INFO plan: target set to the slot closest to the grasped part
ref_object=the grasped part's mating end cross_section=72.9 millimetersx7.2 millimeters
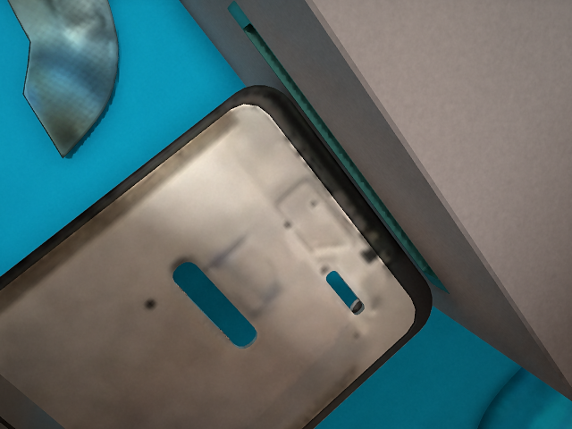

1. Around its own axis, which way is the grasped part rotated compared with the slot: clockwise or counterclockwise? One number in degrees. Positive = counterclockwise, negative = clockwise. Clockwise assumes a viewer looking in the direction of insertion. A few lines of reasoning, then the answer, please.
Across its leading end, its midline runs from (275, 85) to (429, 291)
Matched to the slot, that would run from (279, 83) to (423, 288)
So it's rolled about 5° counterclockwise
Answer: 5

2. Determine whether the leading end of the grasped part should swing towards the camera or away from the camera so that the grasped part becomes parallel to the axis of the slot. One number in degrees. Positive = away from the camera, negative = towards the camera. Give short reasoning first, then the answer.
If it were straight, the grasped part would be seen about 78° from end-on
It's seen about 74° from end-on
Its tail end leans 78 - 74 = 4° towards the camera, so its leading end points away from the camera
Answer: -4

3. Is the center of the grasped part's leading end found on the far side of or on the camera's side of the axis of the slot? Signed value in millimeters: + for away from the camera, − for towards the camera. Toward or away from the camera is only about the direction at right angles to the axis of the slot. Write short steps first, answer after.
Leading end at (358, 195), slot at (349, 165)
Gap along the axis ≈ 1.6 mm
Pushed straight in, it lands at (363, 191)
Its miss has a component of 7.0 px away from the camera
Scale that way ≈ 1.0 px/mm
Offset = 7.0 / 1.0 = 7.0 mm
Answer: 7.0
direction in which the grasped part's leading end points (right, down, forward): [0.75, -0.65, 0.14]
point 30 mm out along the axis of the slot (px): (249, 254)
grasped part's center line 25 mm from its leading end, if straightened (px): (279, 265)
